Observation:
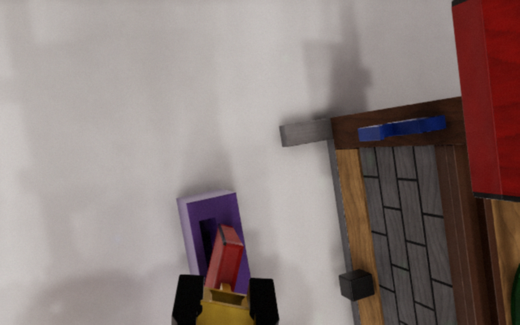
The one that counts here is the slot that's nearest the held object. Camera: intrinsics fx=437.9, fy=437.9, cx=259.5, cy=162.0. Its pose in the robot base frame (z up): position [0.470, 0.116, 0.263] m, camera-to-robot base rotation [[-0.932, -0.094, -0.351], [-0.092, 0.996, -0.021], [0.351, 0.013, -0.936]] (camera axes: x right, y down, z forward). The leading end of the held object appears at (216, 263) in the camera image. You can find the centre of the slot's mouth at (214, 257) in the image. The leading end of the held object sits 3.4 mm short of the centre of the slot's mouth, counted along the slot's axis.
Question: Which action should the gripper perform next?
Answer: Tilt the held object's rear end 13° to the right and 2° toward the bottom of the picture, pivoting on its leading end. Turn it 24° anticlockwise, as seen from its rear end. Shift the held object 1 mm to the left and 2 mm toward the top of the picture. Then guide it straight in.
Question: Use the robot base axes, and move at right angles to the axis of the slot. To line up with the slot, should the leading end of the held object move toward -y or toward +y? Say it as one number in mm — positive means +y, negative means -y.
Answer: -2
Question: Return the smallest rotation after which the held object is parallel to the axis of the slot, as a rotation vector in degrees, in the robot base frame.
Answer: [-1, -13, 0]
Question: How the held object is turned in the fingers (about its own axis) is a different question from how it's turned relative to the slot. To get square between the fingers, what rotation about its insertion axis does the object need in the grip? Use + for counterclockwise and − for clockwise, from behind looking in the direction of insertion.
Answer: 8°
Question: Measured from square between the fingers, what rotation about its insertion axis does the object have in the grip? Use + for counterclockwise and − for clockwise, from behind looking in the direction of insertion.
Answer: -8°
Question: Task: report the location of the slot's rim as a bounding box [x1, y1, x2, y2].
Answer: [198, 217, 228, 298]
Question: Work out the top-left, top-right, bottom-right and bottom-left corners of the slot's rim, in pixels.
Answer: (198, 221), (215, 217), (228, 293), (213, 298)
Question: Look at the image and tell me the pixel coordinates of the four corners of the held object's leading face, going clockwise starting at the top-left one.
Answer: (218, 223), (232, 226), (215, 303), (200, 300)
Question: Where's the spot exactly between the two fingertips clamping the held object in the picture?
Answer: (225, 293)
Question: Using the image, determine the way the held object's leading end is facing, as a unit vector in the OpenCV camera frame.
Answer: [-0.13, 0.03, 0.99]
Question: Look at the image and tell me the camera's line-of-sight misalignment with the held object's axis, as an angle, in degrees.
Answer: 11
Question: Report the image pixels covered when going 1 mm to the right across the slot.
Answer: 1.8
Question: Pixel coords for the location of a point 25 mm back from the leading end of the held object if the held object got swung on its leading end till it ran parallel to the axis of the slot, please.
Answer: (230, 275)
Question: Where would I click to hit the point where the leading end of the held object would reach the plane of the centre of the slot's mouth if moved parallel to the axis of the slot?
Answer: (215, 261)
